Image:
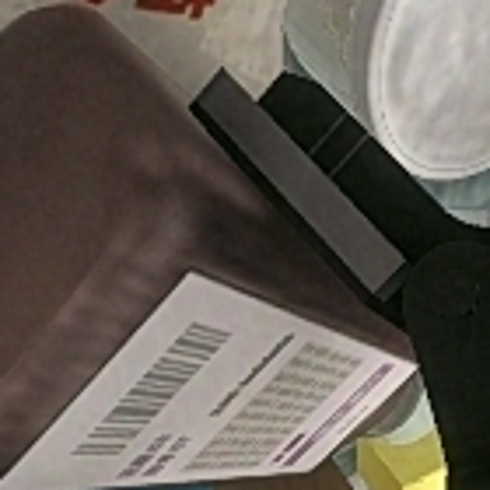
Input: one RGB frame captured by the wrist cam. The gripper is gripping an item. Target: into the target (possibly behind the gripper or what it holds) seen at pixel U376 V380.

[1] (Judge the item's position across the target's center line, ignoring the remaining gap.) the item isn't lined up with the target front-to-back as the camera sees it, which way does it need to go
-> back, away from the camera

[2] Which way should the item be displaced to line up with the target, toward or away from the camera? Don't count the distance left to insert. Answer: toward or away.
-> away

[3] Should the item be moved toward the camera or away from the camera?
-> away from the camera

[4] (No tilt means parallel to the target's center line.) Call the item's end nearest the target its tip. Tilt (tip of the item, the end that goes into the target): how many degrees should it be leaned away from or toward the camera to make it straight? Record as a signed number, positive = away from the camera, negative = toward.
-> -19°

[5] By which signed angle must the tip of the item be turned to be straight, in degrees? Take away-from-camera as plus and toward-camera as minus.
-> -19°
